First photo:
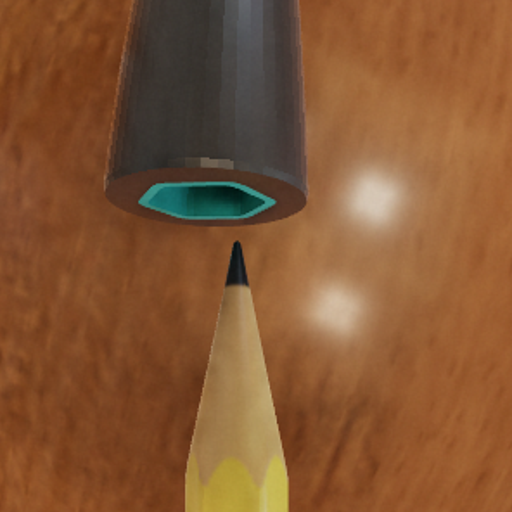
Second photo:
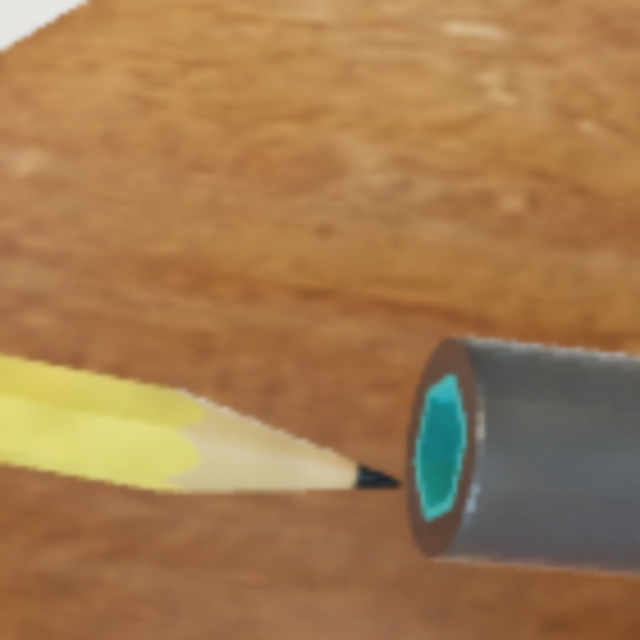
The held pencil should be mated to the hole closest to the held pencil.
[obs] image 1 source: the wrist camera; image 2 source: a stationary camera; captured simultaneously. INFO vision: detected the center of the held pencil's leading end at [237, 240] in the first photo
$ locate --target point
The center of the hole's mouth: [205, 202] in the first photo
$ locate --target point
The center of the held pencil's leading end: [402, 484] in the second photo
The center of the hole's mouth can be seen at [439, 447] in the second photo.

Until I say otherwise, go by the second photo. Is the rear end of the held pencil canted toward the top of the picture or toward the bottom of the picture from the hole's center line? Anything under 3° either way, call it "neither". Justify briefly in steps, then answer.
Leading end at [402, 484]
30 mm back along its center line: [30, 413]
If it were straight, that would be at [13, 449]
The difference has a component of 36.8 px toward the top of the picture
At about 13.79 px/mm, that's 36.8 / 13.79 = 2.7 mm
Its rear end leans asin(2.7 / 30) = 5° that way, so its leading end points toward the bottom of the picture
=> Up
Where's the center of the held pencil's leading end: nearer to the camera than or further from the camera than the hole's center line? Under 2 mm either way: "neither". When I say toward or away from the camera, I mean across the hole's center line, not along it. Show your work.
The second photo: leading end at [402, 484], hole at [439, 447]
The first photo: leading end at [237, 240], hole at [205, 202]
Let g be the gap along the axis, d the offset away from the second photo's camera, and s the offset downward in the second photo
s ≈ 3.1 mm
In the second photo it looks 2.6 mm out along the axis: 0.95 g + 0.31 d = 2.6
In the first photo it looks 2.8 mm across the axis (right is positive): -0.53 d + 0.85 s = 2.8
Solving: g = 2.8 mm, d = -0.3 mm
=> neither
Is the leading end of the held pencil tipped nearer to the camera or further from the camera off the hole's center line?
Further
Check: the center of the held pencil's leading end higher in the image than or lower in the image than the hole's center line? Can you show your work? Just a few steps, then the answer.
Leading end at [402, 484], hole at [439, 447]
Gap along the axis ≈ 2.9 mm
Pushed straight in, it lands at [437, 488]
Its miss has a component of 40.4 px toward the bottom of the picture
Scale that way ≈ 12.95 px/mm
Offset = 40.4 / 12.95 = 3.1 mm
=> Lower
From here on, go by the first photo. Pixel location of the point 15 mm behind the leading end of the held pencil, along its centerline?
[236, 417]
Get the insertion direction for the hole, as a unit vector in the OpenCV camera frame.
[0.02, -0.95, 0.32]
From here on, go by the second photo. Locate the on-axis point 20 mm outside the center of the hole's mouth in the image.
[187, 423]
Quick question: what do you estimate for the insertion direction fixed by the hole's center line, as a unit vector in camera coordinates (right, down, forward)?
[0.97, 0.09, 0.23]
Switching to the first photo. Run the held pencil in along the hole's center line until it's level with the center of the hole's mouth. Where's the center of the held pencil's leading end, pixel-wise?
[237, 208]
